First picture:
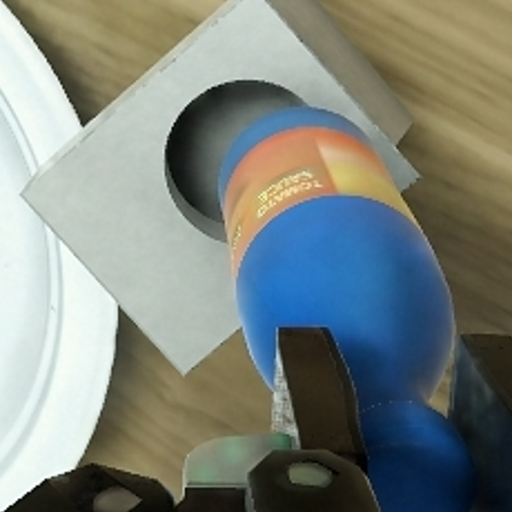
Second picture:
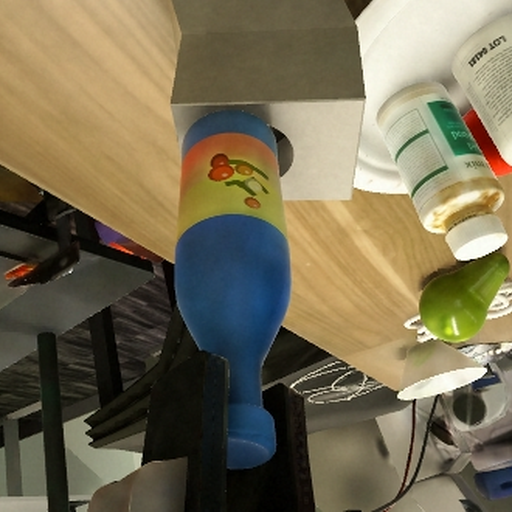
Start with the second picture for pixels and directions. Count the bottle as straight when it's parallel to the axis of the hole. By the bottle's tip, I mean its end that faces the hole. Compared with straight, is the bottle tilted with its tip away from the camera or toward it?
It's tilted with its tip away from the camera.
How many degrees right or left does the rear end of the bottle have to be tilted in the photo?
4° left.
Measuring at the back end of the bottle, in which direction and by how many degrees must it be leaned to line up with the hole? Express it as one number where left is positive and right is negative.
+4°
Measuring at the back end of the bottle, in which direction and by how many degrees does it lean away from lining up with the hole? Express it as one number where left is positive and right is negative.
-4°
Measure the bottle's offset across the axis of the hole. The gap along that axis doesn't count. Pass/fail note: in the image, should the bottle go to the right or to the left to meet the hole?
To the right
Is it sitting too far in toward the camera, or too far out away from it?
Too far in toward the camera
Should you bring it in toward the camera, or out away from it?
Out away from it
